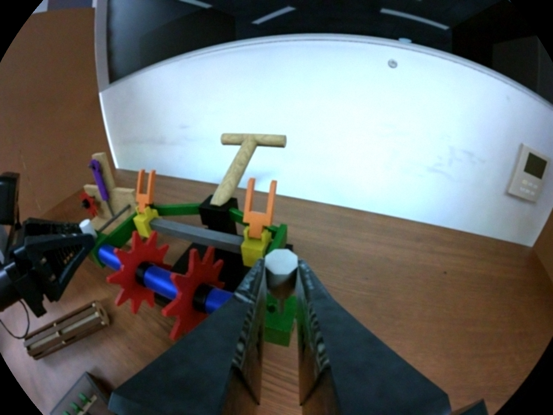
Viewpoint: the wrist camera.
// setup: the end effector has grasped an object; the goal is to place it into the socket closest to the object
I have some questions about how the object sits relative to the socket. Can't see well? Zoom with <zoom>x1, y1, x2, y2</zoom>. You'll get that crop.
<zoom>230, 260, 330, 360</zoom>
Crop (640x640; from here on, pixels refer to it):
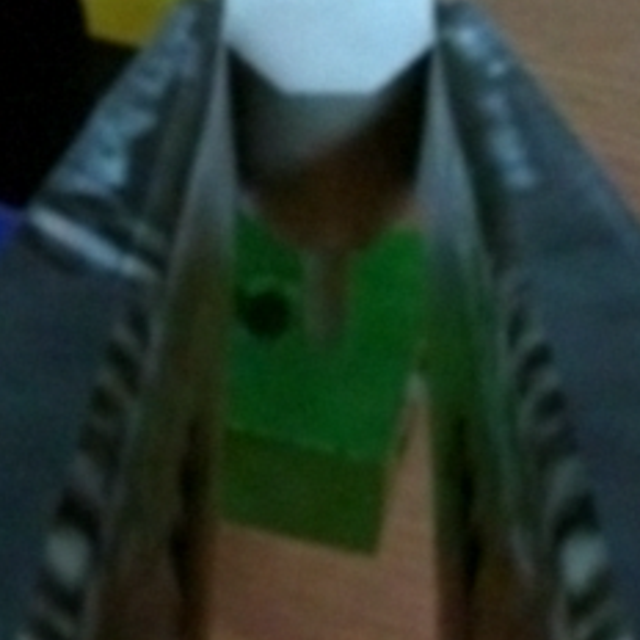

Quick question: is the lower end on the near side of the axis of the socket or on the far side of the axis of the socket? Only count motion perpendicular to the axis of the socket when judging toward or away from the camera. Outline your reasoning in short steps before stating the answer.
Lower end at [326, 343], socket at [266, 309]
Gap along the axis ≈ 3.5 mm
Pushed straight in, it lands at [326, 360]
Its miss has a component of 52.2 px to the near side
Scale that way ≈ 8.28 px/mm
Offset = 52.2 / 8.28 = 6.3 mm
So: Near side

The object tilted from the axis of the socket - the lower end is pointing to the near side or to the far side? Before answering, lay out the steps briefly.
If it were straight, the object would be seen about 29° from end-on
It's seen about 25° from end-on
Its back end leans 29 - 25 = 4° to the near side, so its lower end points to the far side
So: Far side

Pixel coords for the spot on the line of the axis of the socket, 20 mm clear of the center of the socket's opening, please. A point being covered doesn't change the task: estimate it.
[260, 200]

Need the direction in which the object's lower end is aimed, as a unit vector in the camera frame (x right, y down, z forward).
[0.01, 0.80, 0.60]

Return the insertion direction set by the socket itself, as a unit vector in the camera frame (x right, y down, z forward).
[0.01, 0.84, 0.54]
